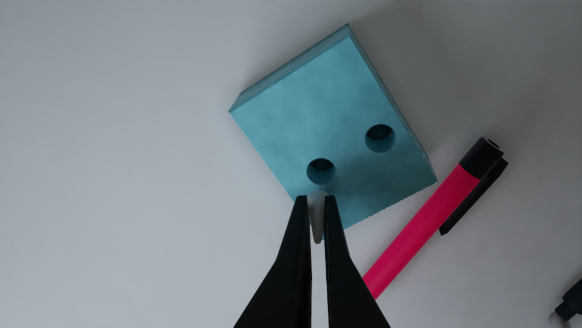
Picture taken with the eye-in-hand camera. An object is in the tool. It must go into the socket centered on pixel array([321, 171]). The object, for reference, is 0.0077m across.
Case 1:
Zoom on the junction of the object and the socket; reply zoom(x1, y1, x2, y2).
zoom(250, 150, 370, 270)
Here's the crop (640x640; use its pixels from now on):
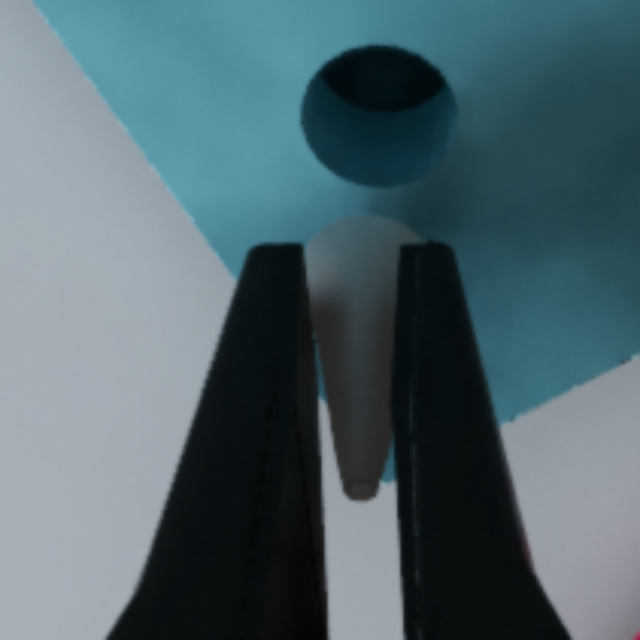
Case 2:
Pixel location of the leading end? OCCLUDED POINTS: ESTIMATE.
[367, 260]
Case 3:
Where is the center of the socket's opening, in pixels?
[379, 117]
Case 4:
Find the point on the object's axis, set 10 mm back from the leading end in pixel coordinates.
[363, 375]
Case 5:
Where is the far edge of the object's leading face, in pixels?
[362, 304]
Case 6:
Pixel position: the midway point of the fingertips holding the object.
[375, 401]
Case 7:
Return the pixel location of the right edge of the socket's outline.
[458, 124]
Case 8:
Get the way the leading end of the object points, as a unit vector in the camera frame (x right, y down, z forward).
[0.07, -0.63, 0.77]
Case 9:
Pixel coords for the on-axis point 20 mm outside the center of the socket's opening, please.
[366, 266]
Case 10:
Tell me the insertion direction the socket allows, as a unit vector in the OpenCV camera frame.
[0.09, -0.40, 0.91]
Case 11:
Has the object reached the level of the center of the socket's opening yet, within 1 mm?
no
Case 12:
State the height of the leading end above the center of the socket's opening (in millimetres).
4.2
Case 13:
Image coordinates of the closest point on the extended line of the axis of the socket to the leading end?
[376, 145]
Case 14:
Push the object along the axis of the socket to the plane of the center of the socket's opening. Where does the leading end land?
[369, 229]
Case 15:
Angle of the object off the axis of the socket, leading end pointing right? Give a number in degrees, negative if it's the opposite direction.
-2
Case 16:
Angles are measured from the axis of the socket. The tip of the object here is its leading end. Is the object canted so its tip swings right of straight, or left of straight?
Left
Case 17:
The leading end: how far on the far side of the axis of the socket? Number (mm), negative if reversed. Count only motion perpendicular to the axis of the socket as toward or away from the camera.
8.0
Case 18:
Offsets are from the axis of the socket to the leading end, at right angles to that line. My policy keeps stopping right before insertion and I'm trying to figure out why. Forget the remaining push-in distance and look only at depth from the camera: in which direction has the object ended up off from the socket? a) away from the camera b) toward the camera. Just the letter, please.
a
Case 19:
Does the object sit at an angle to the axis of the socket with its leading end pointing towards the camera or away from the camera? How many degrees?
15 deg towards
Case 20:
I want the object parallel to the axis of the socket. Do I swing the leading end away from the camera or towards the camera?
away
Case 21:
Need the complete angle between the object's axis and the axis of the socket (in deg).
16
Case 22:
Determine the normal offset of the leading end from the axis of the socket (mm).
8.0
